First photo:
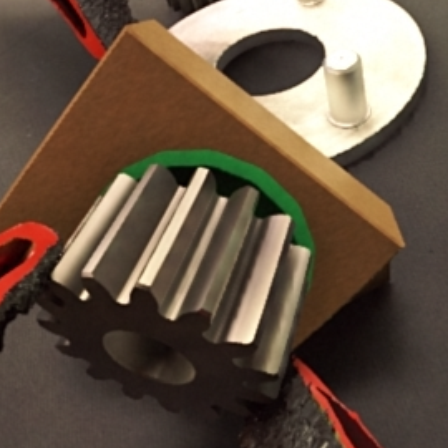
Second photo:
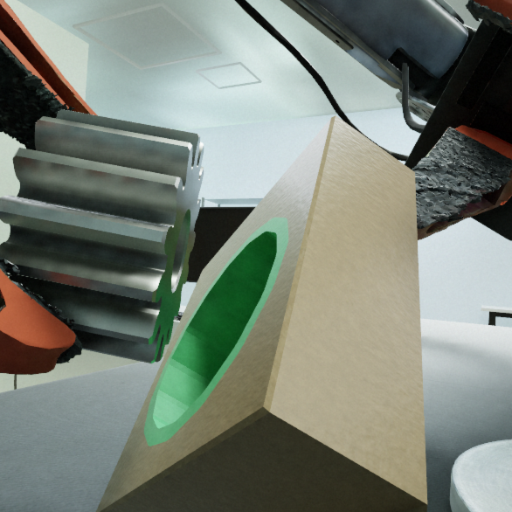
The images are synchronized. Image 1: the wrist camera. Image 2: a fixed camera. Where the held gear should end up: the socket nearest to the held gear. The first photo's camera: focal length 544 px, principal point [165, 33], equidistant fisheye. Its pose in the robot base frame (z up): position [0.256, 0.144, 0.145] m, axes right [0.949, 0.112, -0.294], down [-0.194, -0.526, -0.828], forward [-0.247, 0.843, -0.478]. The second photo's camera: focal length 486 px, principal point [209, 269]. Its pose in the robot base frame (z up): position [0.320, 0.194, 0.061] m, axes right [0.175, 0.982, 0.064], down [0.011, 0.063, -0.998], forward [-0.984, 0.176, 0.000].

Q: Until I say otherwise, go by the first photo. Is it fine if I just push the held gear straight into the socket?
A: Not yet. Tilt the held gear's tail end 24° nearer to the camera, pivoting on its leading end. Shift the held gear 10 mm further from the camera. Then slide it straight in.
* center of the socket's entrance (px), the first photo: [196, 259]
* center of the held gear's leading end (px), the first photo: [200, 248]
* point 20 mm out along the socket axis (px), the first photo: [175, 308]
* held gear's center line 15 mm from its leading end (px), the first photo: [171, 311]
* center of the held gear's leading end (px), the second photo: [181, 251]
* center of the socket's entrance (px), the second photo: [211, 324]
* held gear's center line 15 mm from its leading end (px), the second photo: [103, 235]
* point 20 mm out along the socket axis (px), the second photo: [124, 271]
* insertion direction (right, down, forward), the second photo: [0.84, 0.52, 0.16]
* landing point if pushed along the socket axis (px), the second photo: [240, 288]
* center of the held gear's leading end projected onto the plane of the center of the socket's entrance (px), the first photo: [211, 220]
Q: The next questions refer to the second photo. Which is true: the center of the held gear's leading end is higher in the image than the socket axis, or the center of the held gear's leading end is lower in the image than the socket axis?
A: higher
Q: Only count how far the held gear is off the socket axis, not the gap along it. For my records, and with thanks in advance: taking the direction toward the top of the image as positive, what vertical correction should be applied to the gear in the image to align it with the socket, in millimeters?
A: -9 mm
